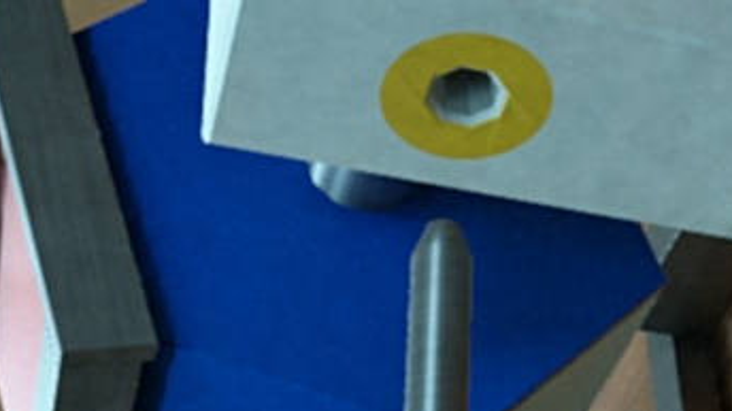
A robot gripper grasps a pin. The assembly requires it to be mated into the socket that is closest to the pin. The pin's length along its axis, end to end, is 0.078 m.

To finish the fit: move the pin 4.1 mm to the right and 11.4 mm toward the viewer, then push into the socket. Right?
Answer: Not yet. That move goes the wrong way. Swing the pin's back end 4 degrees to the right and 15 degrees toward the viewer, pivoting on its leading end. Shift the pin 4.1 mm to the right and 11.4 mm away from the viewer. Then guide it straight in.
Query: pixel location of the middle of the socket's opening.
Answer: [466, 99]
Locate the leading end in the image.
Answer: [443, 224]
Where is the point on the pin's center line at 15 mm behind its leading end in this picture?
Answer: [439, 329]
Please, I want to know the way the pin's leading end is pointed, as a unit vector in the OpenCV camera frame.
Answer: [0.00, -0.95, 0.31]
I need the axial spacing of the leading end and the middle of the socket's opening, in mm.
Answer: 34.9
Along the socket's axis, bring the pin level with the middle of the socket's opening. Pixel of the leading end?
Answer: [435, 41]
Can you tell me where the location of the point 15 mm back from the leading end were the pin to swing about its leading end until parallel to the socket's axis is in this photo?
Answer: [447, 313]
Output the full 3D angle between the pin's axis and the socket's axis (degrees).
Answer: 16
